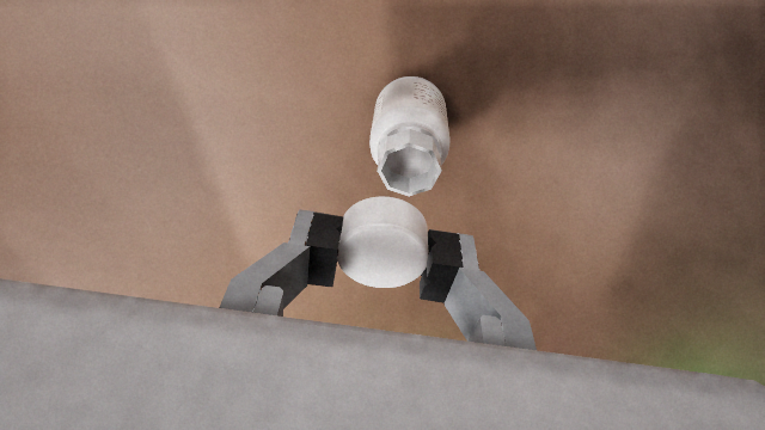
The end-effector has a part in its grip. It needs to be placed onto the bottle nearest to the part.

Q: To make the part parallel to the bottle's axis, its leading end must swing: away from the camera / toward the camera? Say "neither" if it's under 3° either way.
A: neither
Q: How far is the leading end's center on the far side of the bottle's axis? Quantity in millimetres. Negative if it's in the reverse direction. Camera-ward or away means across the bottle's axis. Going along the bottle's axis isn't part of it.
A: 6.7
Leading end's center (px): (384, 229)
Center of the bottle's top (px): (409, 171)
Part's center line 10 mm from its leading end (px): (382, 250)
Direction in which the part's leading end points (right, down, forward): [0.05, -0.66, 0.75]
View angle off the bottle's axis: 34°
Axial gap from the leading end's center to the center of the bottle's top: 26.4 mm
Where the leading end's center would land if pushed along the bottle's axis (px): (387, 184)
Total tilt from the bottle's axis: 2°
